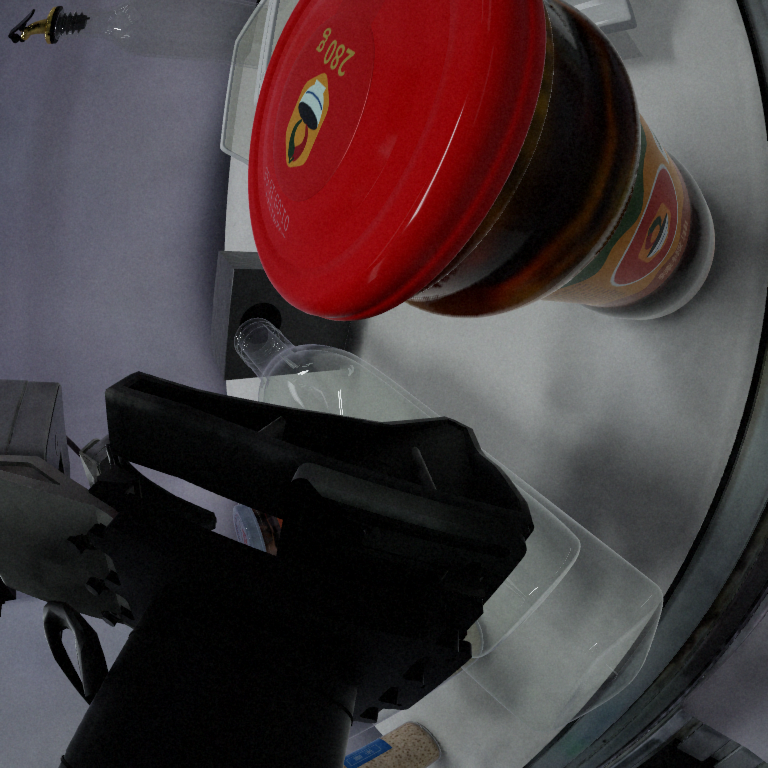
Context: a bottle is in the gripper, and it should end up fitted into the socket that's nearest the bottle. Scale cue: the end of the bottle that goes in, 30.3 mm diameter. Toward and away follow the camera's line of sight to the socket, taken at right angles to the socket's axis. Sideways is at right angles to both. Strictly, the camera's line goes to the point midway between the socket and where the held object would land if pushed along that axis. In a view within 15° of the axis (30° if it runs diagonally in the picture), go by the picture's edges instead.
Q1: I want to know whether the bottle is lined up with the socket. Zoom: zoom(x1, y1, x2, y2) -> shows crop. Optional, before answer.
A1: zoom(200, 270, 370, 440)
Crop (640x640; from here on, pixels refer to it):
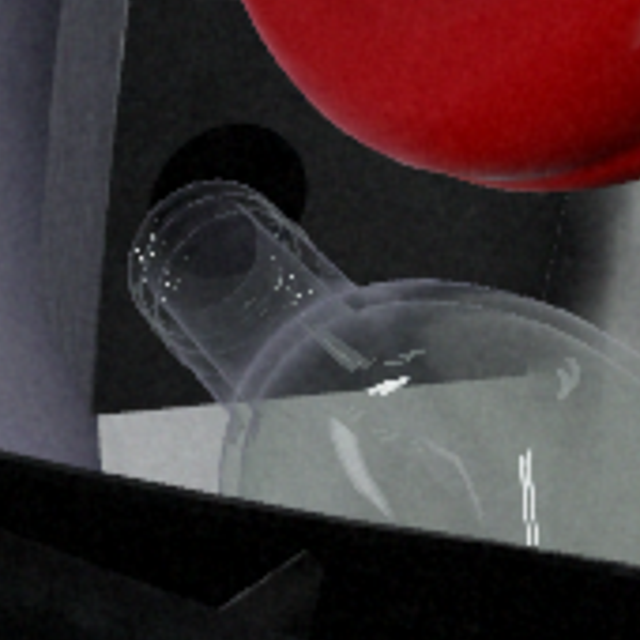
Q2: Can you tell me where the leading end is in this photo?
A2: (200, 253)
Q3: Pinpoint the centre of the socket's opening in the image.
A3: (229, 202)
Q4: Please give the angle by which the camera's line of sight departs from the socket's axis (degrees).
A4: 30 degrees
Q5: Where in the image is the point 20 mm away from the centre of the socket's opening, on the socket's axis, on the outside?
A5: (264, 248)
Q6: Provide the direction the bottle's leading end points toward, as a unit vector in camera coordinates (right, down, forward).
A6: [-0.64, -0.50, 0.58]
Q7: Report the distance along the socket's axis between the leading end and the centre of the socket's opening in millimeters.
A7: 10.9 mm
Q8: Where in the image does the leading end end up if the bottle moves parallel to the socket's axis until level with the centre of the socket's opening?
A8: (183, 228)
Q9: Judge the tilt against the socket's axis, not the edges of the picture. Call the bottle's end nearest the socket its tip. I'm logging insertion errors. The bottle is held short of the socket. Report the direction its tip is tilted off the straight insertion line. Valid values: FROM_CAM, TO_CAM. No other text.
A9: TO_CAM
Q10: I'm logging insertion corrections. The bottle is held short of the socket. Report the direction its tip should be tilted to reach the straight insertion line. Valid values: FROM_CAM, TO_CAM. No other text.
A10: FROM_CAM
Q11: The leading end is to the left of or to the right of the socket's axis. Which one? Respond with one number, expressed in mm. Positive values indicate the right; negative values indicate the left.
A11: -9.6
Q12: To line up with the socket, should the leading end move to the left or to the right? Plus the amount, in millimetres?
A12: Right, 9.6 mm
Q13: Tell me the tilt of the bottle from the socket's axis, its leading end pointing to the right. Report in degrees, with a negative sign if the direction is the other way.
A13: -5
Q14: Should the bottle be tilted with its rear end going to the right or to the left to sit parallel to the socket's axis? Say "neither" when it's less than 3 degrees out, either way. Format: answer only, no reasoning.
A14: Left
